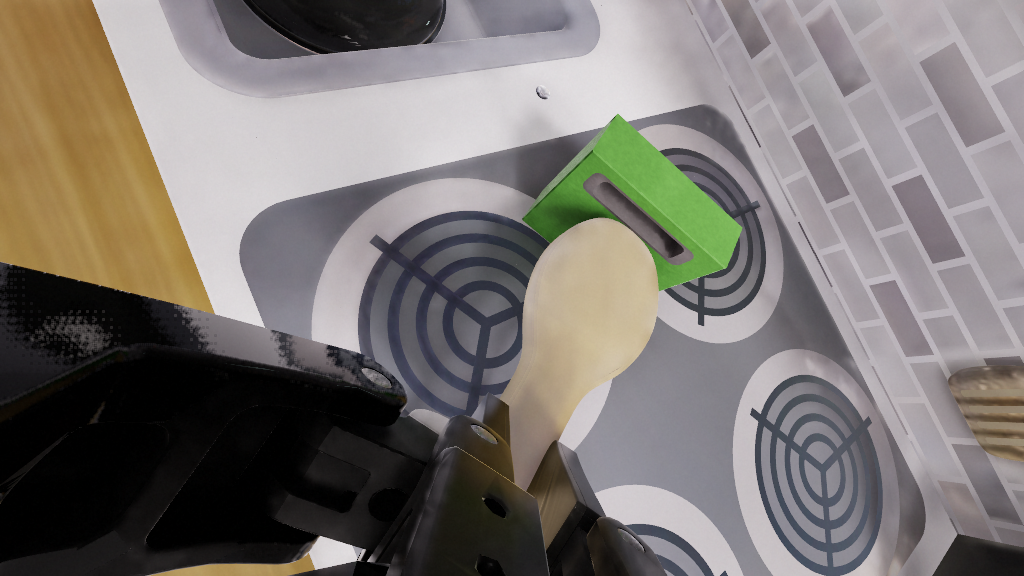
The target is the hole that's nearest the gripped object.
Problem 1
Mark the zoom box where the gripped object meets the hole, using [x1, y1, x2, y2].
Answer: [410, 120, 770, 480]
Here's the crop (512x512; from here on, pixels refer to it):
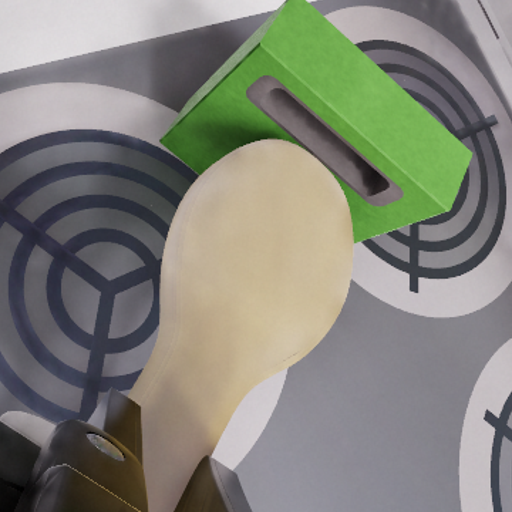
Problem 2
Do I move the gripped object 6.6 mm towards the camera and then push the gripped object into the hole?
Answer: Yes. It's already straight, so go ahead.
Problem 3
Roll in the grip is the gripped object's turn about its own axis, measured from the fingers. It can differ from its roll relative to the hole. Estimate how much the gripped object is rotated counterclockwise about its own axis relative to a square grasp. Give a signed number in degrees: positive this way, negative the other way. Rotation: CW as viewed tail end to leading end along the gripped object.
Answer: -11.7
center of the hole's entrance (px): [324, 144]
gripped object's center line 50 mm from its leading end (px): [218, 330]
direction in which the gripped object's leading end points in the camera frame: [0.51, -0.77, 0.40]
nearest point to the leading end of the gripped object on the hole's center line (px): [323, 145]
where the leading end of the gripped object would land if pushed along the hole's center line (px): [313, 159]
